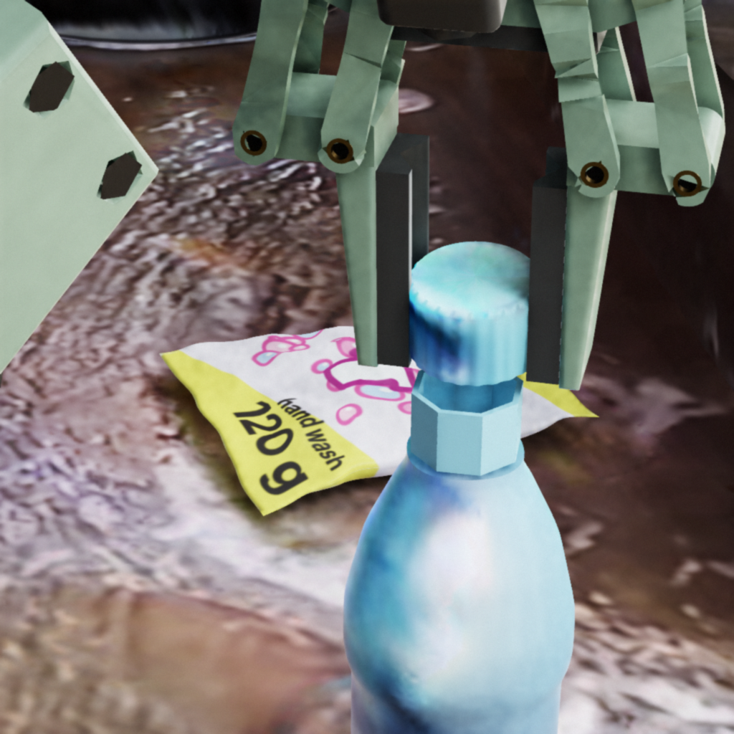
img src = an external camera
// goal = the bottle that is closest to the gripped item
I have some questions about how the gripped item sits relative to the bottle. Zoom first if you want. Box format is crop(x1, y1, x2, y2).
crop(330, 190, 590, 450)
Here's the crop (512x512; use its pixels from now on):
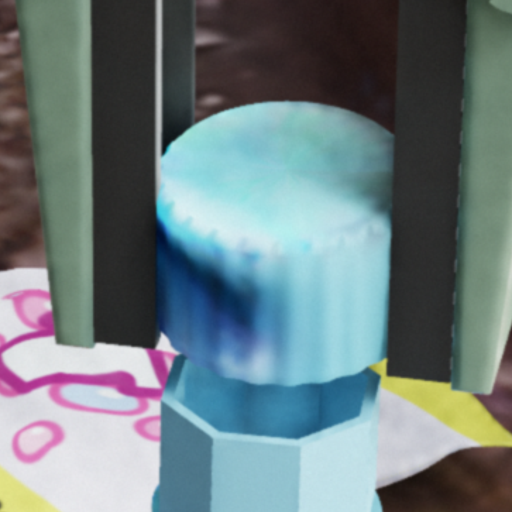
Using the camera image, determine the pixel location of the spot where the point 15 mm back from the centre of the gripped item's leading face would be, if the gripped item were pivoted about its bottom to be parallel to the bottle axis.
(289, 194)
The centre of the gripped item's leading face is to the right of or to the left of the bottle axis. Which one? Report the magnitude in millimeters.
right, 1.4 mm
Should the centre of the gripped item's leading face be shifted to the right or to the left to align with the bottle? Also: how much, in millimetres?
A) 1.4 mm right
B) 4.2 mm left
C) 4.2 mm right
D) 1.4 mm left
D
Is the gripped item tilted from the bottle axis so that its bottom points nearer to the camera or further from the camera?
further
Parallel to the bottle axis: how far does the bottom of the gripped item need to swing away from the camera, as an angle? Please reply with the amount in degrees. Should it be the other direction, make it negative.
-7
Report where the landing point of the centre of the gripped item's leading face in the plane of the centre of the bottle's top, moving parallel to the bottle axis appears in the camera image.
(284, 352)
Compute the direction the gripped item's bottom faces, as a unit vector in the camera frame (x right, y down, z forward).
[0.04, 0.80, 0.60]
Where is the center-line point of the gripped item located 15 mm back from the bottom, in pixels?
(285, 202)
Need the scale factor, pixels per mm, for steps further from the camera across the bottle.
4.4
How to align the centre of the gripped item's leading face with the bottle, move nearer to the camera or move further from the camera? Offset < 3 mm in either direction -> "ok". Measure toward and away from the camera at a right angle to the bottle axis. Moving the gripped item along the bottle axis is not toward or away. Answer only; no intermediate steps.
nearer
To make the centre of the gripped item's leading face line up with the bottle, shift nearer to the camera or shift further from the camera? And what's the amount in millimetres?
nearer, 8.2 mm
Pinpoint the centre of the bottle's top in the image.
(271, 387)
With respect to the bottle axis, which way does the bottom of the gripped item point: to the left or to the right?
right
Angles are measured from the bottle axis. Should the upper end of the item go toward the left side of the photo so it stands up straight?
No
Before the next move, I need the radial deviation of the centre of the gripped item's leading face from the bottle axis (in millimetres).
8.3 mm
